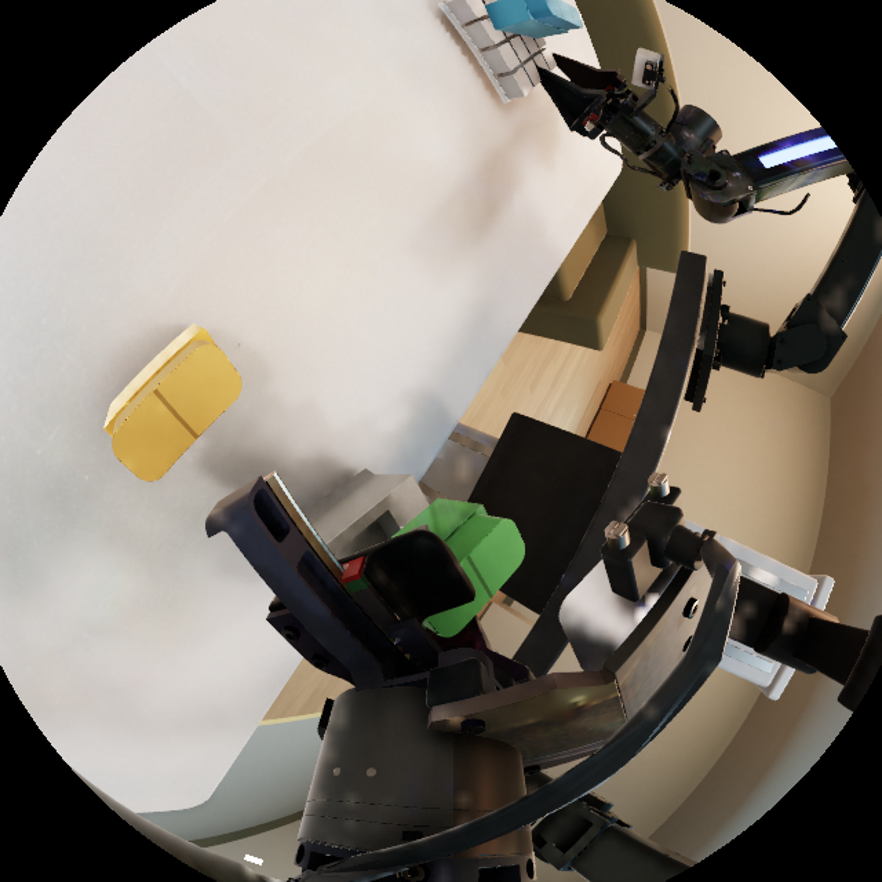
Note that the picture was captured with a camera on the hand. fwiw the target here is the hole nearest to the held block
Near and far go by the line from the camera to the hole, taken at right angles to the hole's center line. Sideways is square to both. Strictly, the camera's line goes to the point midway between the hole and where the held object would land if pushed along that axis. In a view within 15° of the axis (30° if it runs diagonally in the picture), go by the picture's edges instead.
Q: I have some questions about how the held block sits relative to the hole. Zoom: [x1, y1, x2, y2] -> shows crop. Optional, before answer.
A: [150, 420, 480, 750]
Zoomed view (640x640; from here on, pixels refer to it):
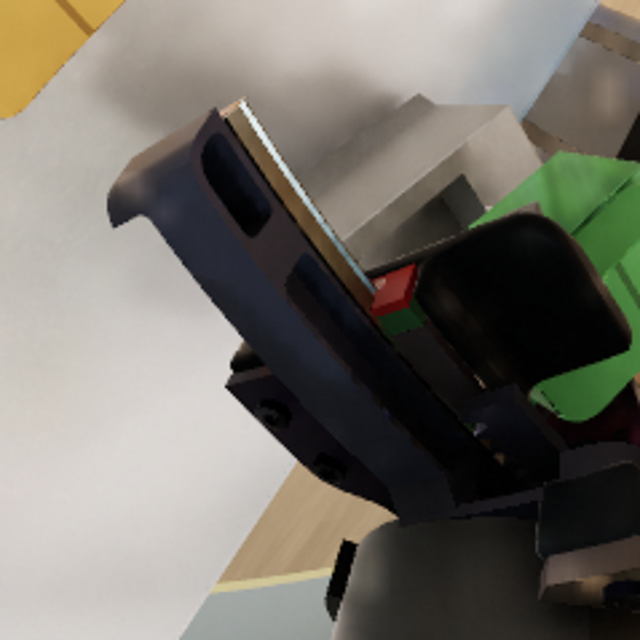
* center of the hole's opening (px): (416, 272)
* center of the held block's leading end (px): (510, 253)
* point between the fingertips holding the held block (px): (547, 255)
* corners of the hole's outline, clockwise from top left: (310, 298), (463, 172), (509, 247), (371, 372)
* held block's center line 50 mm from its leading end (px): (621, 298)
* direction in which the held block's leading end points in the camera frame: [-0.58, 0.05, 0.81]
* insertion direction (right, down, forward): [-0.63, 0.08, 0.77]
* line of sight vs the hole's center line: 29°
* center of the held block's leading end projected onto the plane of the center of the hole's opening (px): (464, 239)
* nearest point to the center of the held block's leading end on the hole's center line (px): (458, 291)
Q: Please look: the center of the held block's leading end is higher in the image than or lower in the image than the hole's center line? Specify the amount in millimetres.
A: higher, 15.5 mm
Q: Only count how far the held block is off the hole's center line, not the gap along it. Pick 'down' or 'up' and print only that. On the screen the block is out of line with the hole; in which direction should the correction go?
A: down
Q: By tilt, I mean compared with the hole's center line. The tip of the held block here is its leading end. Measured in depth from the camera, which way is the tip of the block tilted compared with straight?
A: Away from the camera
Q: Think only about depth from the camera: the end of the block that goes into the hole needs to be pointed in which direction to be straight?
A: Toward the camera
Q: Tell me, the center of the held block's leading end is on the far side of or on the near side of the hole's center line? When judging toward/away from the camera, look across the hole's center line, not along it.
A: far side
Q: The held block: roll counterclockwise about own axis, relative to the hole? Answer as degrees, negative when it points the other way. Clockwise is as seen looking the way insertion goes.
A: 0
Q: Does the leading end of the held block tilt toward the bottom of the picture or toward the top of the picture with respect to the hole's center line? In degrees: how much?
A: up, 4°
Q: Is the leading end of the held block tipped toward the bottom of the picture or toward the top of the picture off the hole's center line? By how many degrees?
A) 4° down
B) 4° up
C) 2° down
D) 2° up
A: B
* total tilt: 4°
